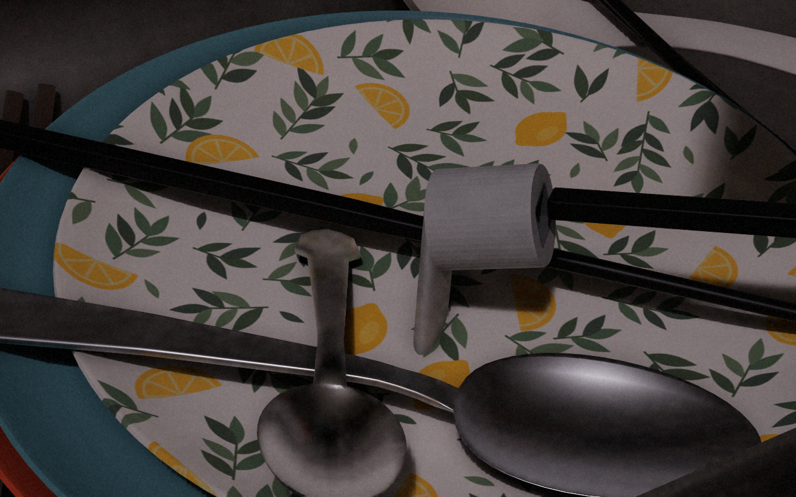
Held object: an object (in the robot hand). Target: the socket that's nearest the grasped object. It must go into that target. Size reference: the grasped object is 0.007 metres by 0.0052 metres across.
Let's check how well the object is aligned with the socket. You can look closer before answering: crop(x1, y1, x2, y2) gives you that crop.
crop(520, 100, 690, 270)
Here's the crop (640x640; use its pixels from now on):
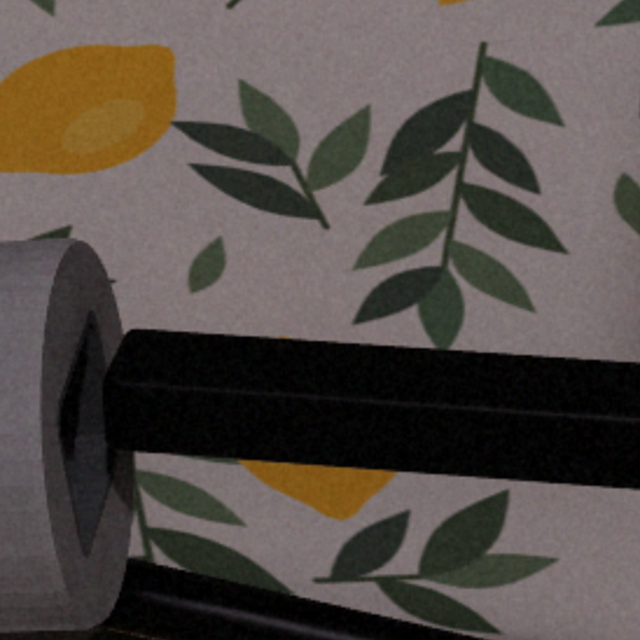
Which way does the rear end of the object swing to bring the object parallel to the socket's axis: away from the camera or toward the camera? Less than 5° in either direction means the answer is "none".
none
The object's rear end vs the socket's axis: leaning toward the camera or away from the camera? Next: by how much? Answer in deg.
1° away
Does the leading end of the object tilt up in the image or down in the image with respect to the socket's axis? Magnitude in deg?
7° up
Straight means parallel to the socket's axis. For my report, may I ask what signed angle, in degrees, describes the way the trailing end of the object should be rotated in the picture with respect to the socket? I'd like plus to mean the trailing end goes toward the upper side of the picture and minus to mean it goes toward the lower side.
+7°
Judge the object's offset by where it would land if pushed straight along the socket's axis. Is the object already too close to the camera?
No
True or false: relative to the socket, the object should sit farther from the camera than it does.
False
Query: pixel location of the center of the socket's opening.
[89, 433]
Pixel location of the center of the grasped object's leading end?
[113, 388]
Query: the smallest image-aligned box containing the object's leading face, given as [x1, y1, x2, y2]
[98, 322, 127, 455]
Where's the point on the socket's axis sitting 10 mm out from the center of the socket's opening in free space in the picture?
[255, 425]
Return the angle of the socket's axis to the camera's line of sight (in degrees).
76
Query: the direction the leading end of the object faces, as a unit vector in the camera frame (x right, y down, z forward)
[-0.95, -0.08, 0.31]
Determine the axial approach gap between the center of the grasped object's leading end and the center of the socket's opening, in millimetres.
1.3
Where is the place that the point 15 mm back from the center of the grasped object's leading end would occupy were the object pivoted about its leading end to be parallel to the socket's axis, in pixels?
[364, 376]
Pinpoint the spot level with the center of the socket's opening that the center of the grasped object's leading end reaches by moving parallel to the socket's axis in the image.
[91, 389]
